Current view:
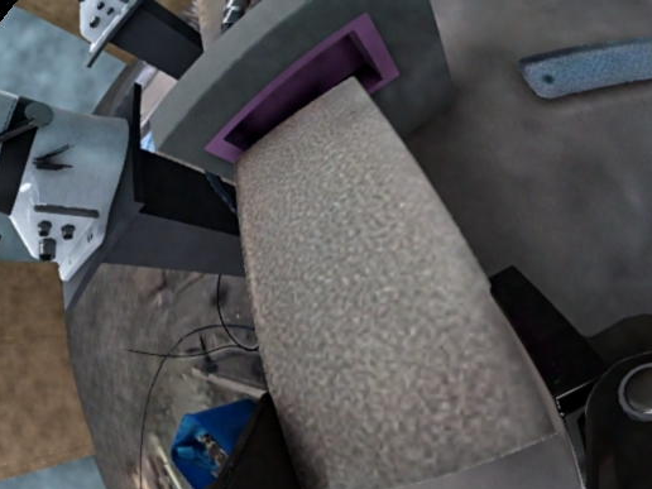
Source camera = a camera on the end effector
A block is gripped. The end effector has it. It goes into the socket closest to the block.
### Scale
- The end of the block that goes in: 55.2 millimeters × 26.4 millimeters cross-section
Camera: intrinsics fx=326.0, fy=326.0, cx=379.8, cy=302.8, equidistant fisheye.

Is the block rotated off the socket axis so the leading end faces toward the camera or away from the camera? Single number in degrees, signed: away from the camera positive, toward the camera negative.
+15
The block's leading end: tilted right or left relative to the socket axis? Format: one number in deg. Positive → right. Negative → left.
+9
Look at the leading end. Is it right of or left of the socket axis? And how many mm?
Left, 6.8 mm
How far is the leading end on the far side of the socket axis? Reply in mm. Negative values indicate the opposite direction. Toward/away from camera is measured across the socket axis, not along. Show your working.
Leading end at (309, 138), socket at (306, 102)
Gap along the axis ≈ 8.9 mm
Pushed straight in, it lands at (300, 125)
Its miss has a component of 15.0 px away from the camera
Scale that way ≈ 1.76 px/mm
Offset = 15.0 / 1.76 = 8.5 mm
=> +8.5
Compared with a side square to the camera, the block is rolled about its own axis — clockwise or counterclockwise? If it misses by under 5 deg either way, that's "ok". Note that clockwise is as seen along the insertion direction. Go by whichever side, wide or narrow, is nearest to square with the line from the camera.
Counterclockwise
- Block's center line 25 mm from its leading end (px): (322, 179)
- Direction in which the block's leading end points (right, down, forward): [-0.31, -0.87, 0.39]
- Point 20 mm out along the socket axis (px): (329, 134)
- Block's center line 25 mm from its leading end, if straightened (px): (339, 183)
